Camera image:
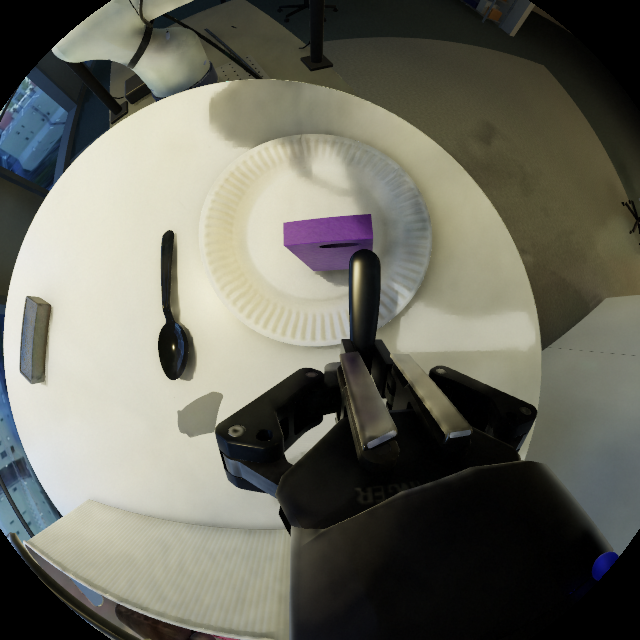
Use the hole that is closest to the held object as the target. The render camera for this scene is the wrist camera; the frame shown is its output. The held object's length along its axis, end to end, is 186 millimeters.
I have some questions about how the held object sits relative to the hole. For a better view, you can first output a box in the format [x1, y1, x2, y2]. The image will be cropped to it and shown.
[260, 210, 400, 350]
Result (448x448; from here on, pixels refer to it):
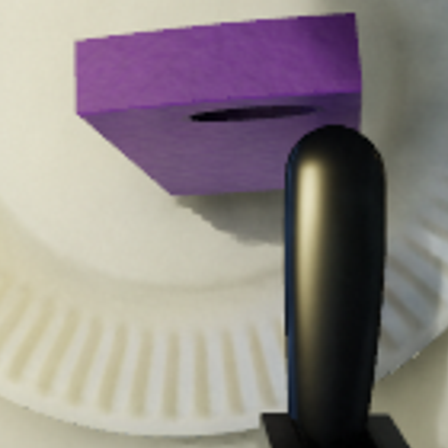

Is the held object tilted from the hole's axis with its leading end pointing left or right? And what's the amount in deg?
Right, 4°

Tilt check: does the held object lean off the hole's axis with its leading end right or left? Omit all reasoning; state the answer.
Right

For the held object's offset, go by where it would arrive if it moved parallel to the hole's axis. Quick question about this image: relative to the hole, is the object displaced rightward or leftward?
It's displaced rightward.

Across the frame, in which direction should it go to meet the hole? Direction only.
left

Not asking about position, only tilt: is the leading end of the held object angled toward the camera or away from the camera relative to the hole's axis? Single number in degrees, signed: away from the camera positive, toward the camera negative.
-1
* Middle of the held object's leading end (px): (334, 125)
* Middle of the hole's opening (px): (252, 113)
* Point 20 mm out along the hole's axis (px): (257, 212)
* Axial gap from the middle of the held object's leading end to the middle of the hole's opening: 2.6 mm
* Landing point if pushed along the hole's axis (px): (333, 113)
